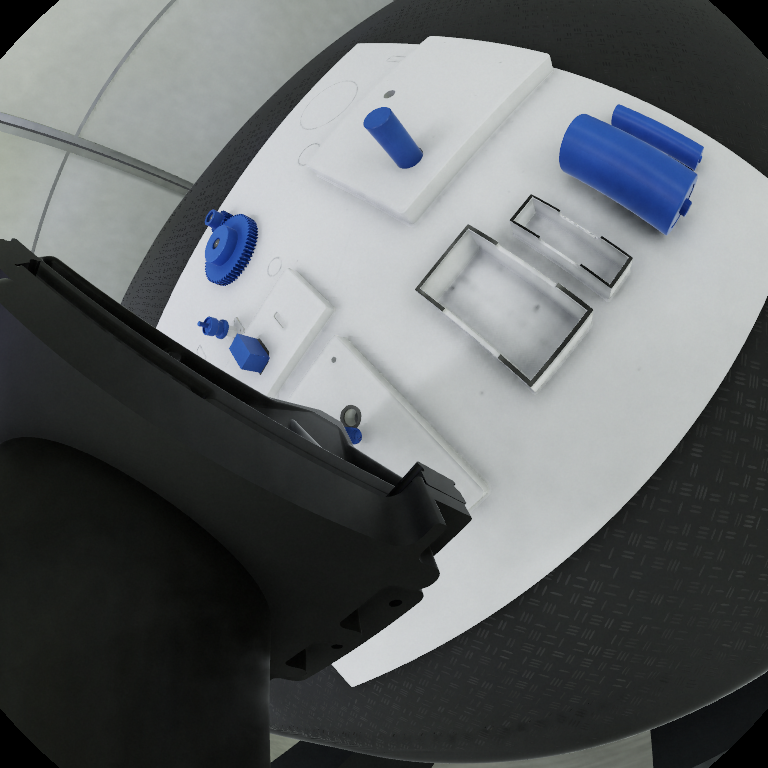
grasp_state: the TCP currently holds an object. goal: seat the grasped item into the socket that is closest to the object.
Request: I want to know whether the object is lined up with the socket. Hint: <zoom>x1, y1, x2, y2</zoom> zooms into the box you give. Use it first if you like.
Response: <zoom>320, 400, 420, 500</zoom>
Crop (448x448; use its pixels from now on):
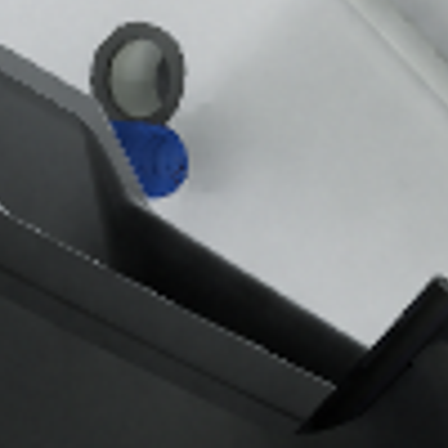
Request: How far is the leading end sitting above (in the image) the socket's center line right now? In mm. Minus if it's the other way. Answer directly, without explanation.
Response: -9.1
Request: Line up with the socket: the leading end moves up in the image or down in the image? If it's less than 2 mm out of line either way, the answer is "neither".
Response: up
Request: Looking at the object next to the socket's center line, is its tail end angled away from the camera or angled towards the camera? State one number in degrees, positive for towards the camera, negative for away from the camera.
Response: 1
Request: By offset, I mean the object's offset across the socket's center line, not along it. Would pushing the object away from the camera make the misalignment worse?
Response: No
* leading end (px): [156, 161]
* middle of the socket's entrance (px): [137, 78]
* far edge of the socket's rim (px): [104, 79]
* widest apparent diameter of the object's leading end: 76 px
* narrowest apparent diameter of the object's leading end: 64 px
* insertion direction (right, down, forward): [0.49, 0.10, 0.87]
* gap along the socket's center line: 3.1 mm
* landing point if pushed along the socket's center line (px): [172, 161]
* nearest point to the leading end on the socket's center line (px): [120, 78]
